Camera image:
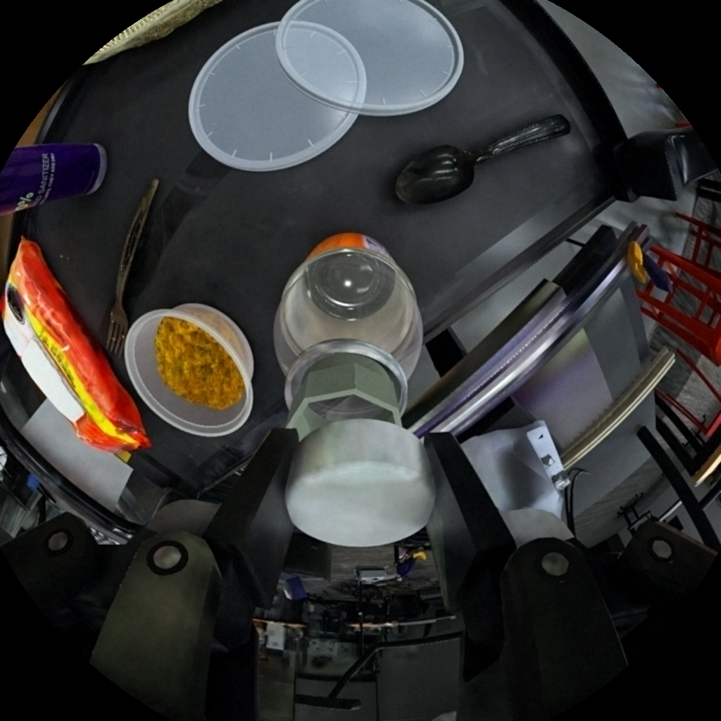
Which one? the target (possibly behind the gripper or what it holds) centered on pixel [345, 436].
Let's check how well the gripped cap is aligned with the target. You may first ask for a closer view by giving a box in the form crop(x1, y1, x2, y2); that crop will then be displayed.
crop(250, 350, 510, 610)
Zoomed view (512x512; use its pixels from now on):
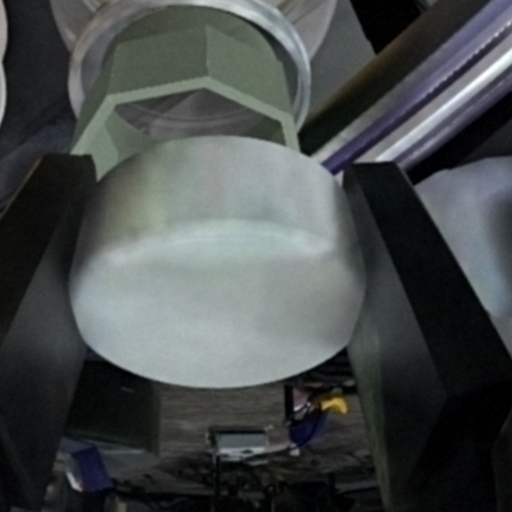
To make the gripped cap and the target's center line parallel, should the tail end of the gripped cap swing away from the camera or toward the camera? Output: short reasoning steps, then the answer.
If it were straight, the gripped cap would be seen about 55° from end-on
It's seen about 50° from end-on
Its tail end leans 55 - 50 = 5° toward the camera, so its leading end points away from the camera
Final answer: away
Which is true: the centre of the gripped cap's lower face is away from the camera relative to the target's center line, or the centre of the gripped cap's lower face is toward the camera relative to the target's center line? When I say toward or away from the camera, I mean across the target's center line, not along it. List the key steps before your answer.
Leading end at (217, 238), target at (189, 169)
Gap along the axis ≈ 4.2 mm
Pushed straight on, it lands at (217, 212)
Its miss has a component of 43.0 px away from the camera
Scale that way ≈ 5.0 px/mm
Offset = 43.0 / 5.0 = 8.6 mm
Final answer: away
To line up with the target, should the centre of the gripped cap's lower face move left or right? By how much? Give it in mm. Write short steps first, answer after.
Leading end at (217, 238), target at (189, 169)
Gap along the axis ≈ 4.2 mm
Pushed straight on, it lands at (217, 212)
Its miss has a component of 28.1 px right
Scale that way ≈ 7.91 px/mm
Offset = 28.1 / 7.91 = 3.6 mm
Final answer: left, 3.6 mm
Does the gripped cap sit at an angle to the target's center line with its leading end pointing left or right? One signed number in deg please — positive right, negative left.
1
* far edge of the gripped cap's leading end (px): (216, 310)
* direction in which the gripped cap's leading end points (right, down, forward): [-0.01, -0.46, 0.89]
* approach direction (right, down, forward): [-0.02, -0.53, 0.85]
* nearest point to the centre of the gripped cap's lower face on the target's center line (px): (188, 196)
